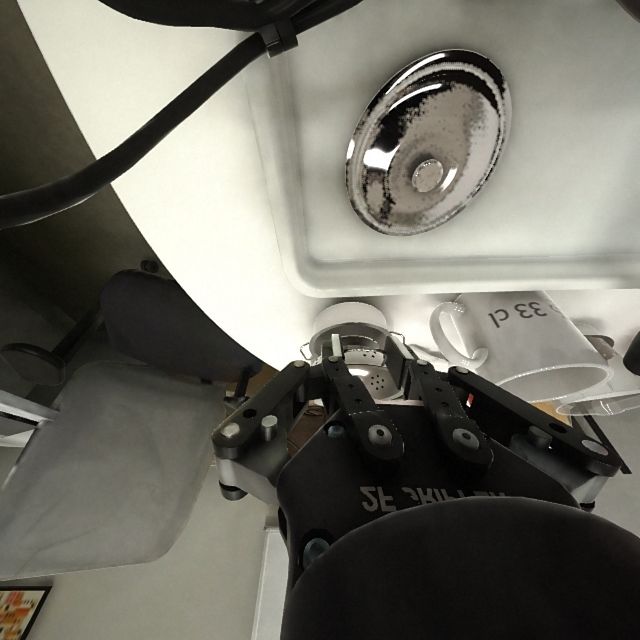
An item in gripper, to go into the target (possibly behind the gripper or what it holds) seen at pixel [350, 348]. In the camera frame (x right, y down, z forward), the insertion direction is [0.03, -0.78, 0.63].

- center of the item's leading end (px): [351, 350]
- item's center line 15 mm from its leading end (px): [352, 363]
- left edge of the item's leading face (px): [324, 351]
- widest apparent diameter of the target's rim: 77 px
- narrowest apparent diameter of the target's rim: 40 px
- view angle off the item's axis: 61°
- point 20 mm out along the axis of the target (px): [351, 363]
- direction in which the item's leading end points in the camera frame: [0.04, -0.80, 0.60]
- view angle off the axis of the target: 59°
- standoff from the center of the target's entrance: 19.2 mm
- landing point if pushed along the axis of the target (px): [350, 334]
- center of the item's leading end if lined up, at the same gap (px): [351, 363]
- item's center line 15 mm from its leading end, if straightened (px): [352, 363]
